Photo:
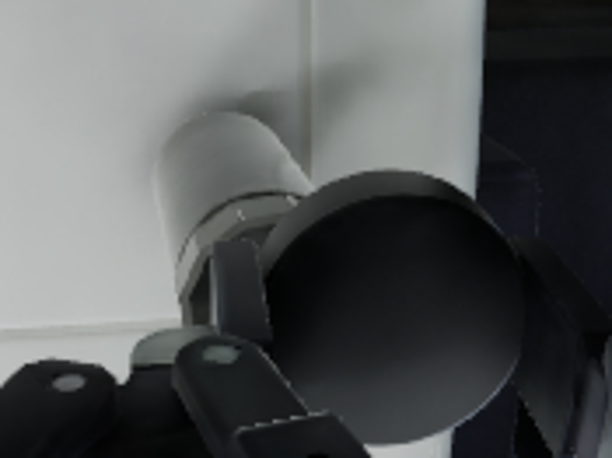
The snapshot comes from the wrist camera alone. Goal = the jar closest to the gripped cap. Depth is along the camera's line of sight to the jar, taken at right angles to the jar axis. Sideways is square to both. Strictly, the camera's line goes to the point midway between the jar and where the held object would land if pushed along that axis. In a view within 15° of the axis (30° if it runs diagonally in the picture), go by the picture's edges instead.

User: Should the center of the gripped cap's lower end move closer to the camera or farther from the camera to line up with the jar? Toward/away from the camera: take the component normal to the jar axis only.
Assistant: farther
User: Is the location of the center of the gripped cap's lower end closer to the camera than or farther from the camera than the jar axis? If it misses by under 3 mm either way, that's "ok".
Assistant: closer
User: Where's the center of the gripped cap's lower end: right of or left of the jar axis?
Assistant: right
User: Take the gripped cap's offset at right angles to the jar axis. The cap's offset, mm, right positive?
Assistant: 17.6 mm
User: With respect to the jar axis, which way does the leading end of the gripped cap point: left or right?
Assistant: right
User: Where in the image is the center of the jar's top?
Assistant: (278, 306)
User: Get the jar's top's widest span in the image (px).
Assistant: 197
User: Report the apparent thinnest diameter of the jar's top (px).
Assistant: 176
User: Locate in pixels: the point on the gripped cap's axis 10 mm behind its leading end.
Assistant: (392, 323)
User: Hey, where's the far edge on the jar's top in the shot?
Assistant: (320, 380)
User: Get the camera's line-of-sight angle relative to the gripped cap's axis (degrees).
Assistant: 29
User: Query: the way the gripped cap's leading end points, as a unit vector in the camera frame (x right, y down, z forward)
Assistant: [0.04, -0.44, 0.90]
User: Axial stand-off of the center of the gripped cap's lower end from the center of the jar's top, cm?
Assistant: 2.85 cm
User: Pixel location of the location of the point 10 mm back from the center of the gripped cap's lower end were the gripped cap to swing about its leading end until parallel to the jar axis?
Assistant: (398, 320)
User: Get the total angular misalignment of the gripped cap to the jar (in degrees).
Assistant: 7
